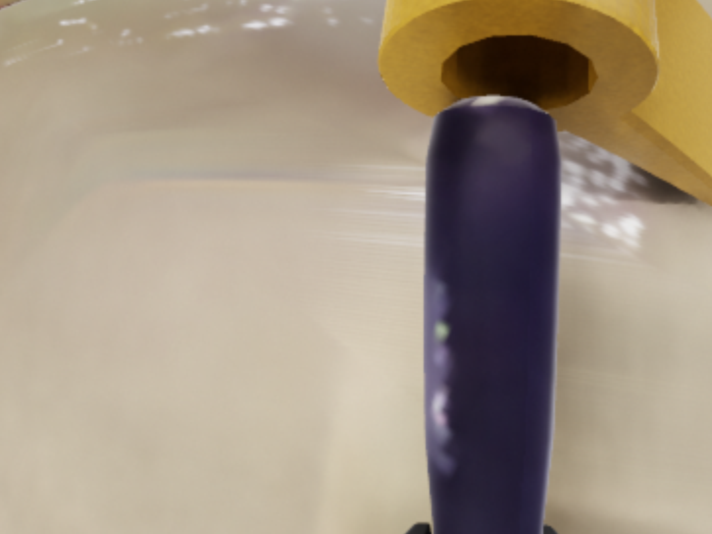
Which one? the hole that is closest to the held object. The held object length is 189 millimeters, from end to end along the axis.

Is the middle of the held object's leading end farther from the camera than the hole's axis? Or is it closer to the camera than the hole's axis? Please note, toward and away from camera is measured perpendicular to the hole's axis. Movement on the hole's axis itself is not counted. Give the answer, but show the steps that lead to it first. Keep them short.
Leading end at [495, 105], hole at [518, 77]
Gap along the axis ≈ 2.2 mm
Pushed straight in, it lands at [496, 94]
Its miss has a component of 17.3 px farther from the camera
Scale that way ≈ 2.95 px/mm
Offset = 17.3 / 2.95 = 5.9 mm
=> Farther
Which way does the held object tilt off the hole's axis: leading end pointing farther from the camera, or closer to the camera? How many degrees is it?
13° closer
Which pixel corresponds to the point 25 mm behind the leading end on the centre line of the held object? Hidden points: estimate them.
[490, 254]
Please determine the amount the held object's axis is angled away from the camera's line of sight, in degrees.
76
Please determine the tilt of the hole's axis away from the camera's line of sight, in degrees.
60
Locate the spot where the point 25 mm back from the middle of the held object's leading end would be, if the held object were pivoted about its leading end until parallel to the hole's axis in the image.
[489, 250]
